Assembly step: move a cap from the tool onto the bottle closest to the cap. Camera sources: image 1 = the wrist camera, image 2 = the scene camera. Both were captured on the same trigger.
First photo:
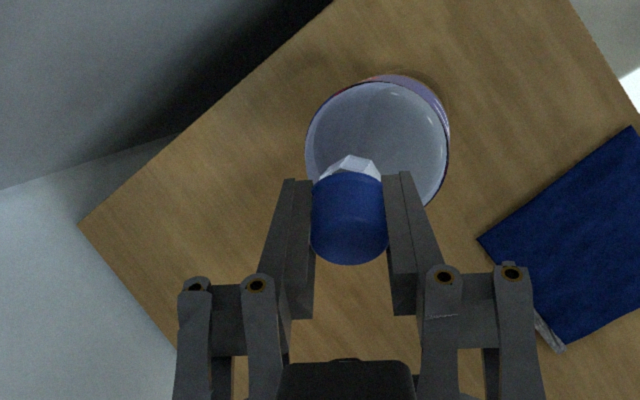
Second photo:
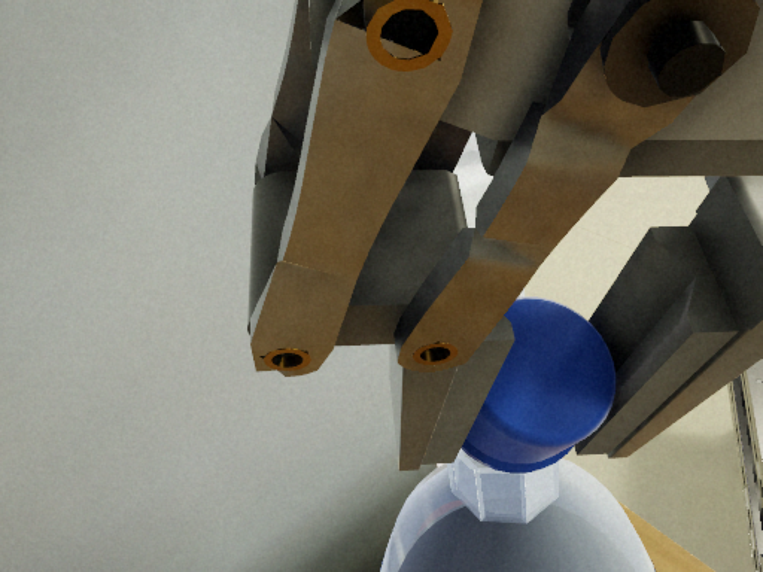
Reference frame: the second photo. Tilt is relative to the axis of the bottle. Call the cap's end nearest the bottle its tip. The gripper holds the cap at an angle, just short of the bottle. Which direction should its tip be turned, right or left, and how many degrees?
Right, 16 degrees
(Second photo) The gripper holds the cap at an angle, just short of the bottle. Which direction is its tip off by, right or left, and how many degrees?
Left, 16 degrees
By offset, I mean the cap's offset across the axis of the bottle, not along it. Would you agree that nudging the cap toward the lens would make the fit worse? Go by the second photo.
No
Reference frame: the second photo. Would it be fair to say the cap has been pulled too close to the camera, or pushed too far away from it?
pushed
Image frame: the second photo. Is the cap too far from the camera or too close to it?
Too far from the camera, by 1 mm.
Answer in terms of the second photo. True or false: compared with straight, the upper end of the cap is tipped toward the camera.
True
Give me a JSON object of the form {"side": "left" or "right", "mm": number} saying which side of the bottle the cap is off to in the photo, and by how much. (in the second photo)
{"side": "right", "mm": 3}
